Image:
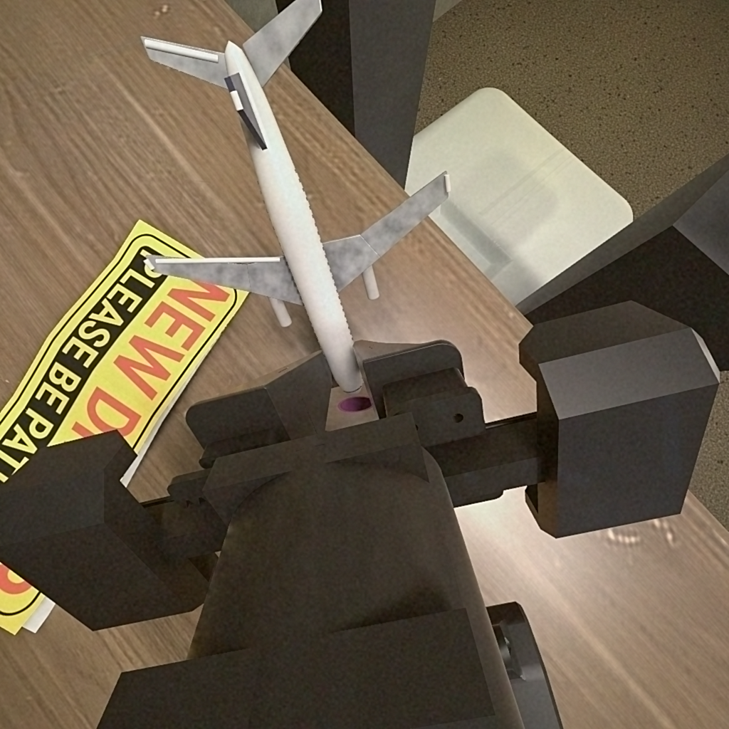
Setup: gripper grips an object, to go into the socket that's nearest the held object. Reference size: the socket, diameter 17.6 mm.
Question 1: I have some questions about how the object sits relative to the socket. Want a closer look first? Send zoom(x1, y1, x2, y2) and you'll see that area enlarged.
zoom(280, 290, 440, 450)
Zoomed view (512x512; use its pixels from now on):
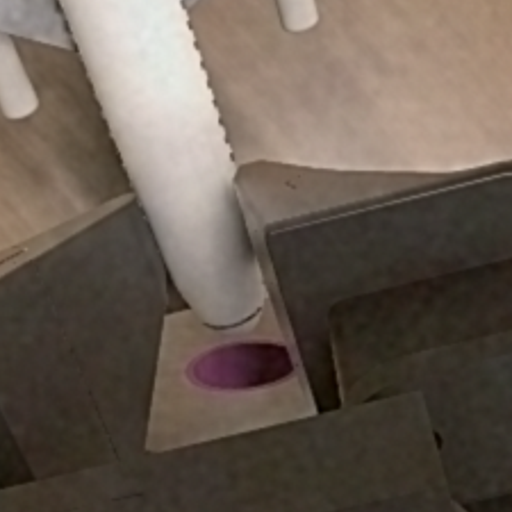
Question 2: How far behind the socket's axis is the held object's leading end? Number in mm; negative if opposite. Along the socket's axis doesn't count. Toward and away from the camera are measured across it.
+4
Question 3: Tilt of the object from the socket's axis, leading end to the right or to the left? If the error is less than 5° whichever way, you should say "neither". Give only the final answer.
right
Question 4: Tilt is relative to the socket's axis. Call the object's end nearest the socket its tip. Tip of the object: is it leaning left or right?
Right.
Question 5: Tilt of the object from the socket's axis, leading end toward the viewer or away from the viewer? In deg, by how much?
away, 18°
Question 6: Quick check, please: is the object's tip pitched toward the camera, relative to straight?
No
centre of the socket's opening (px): (245, 364)
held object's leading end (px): (240, 331)
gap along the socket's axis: 4 mm
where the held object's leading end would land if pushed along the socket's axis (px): (243, 353)
